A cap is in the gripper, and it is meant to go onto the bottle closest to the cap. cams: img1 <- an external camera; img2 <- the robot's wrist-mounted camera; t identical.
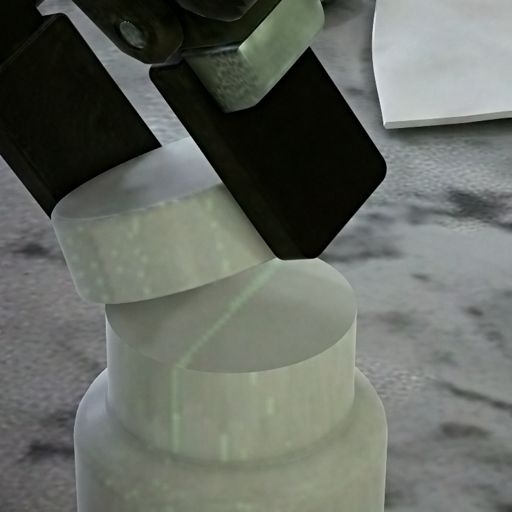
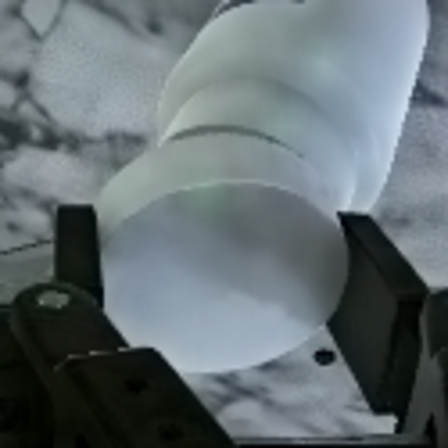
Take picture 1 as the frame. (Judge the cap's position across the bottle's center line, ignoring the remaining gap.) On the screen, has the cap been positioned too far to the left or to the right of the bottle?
It has been positioned too far to the left.
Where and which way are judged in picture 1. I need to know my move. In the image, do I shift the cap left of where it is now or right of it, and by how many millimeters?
Right of it, 1.8 mm
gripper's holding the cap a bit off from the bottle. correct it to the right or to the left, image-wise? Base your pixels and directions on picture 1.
to the right
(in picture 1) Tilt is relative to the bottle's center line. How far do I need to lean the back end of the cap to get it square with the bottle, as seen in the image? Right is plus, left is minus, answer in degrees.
19°
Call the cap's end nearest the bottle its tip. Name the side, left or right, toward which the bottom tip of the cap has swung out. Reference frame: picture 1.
right
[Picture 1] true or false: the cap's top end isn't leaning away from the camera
false
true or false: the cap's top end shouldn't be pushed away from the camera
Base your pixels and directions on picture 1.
true
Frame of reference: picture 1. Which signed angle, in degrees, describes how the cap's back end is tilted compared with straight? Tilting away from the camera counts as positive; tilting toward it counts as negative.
+17°
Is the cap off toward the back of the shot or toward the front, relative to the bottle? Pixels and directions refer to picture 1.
Toward the front
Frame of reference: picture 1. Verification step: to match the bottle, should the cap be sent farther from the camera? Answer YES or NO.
YES
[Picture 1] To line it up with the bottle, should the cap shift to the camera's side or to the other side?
the other side
